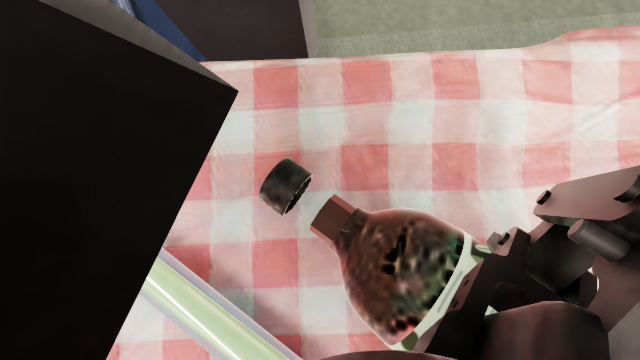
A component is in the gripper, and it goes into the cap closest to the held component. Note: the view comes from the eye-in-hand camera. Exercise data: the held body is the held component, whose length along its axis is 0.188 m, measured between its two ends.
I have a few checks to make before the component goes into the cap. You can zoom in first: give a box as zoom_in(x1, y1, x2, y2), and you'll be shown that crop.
zoom_in(210, 120, 450, 360)
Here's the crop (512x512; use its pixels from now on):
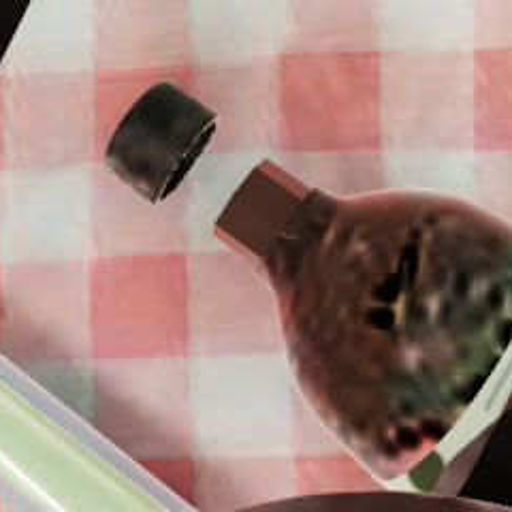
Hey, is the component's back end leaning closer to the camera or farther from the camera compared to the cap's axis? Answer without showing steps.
closer
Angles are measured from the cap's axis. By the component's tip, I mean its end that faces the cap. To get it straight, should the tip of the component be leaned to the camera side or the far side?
Lean it 7° to the camera side.
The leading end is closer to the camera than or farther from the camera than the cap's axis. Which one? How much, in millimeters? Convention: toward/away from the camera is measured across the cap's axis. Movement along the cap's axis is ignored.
Hard to tell from this view: somewhere between 9 mm closer and 9 mm farther. I'd look again from closer, or from another side.
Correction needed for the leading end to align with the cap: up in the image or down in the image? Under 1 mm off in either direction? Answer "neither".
neither
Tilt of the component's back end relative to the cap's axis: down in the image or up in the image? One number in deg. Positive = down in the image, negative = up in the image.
1
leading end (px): (239, 195)
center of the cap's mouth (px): (188, 160)
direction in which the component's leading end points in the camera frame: [-0.80, -0.56, 0.21]
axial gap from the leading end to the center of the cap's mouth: 16 mm
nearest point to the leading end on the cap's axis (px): (239, 196)
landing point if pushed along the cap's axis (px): (188, 160)
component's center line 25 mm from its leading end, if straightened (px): (322, 254)
